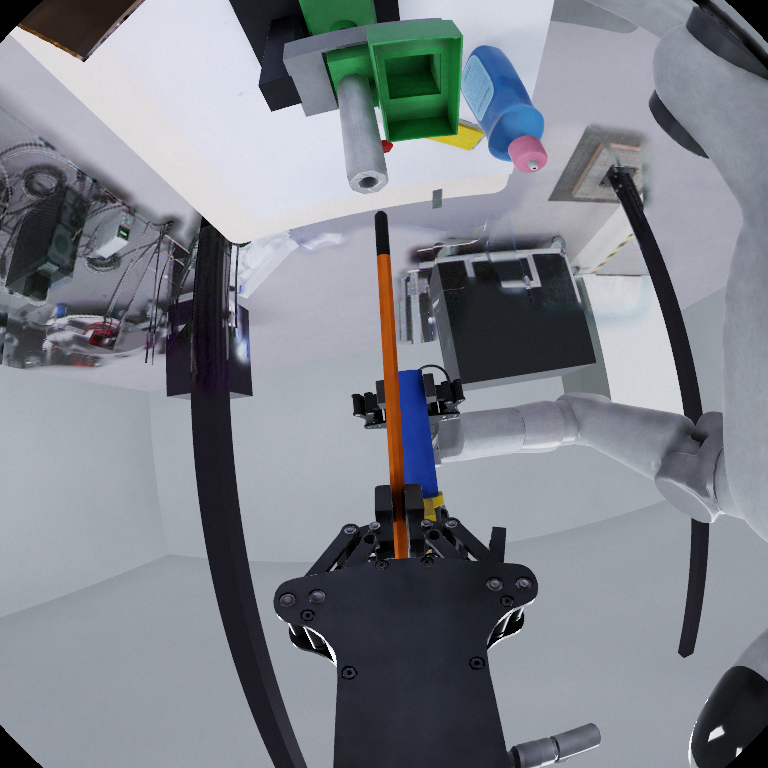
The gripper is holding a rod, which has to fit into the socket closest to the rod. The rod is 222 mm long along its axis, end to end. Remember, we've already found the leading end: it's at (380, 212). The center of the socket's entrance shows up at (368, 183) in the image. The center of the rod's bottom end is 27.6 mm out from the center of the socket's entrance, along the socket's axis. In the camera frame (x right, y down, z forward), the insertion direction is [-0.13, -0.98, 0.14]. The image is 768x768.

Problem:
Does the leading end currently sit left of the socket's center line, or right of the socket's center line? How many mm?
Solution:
Right, 4 mm
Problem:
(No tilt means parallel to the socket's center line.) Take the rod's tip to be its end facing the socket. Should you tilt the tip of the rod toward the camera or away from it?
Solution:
away
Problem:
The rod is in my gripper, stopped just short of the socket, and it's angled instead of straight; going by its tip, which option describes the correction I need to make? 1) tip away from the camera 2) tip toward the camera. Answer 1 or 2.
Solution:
1
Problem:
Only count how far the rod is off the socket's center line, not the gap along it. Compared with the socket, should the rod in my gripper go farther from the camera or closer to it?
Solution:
It should go farther from the camera.
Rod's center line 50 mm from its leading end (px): (386, 297)
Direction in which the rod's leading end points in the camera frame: [-0.06, -1.00, 0.07]
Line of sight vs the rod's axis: 58.3°
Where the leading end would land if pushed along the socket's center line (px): (374, 175)
